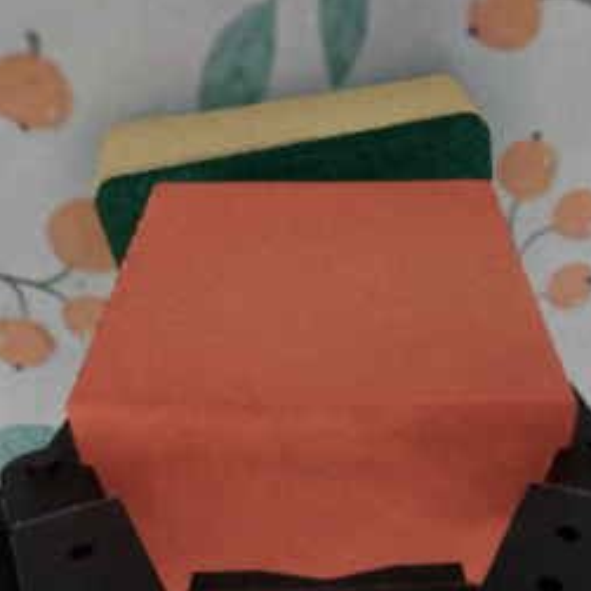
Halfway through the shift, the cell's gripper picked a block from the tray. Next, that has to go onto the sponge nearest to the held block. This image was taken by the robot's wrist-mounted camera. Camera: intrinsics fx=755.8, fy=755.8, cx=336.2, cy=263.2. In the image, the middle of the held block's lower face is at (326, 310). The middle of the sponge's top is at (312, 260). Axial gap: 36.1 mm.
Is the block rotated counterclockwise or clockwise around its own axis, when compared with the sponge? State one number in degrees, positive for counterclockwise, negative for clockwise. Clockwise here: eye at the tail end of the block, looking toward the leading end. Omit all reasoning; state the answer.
-8
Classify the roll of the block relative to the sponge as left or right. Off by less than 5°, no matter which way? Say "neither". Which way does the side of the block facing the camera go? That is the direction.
right
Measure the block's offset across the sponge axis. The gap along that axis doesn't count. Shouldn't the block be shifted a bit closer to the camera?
No
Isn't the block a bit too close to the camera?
Yes
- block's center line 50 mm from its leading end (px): (330, 476)
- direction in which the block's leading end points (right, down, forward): [-0.03, -0.54, 0.84]
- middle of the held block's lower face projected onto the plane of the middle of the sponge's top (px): (311, 234)
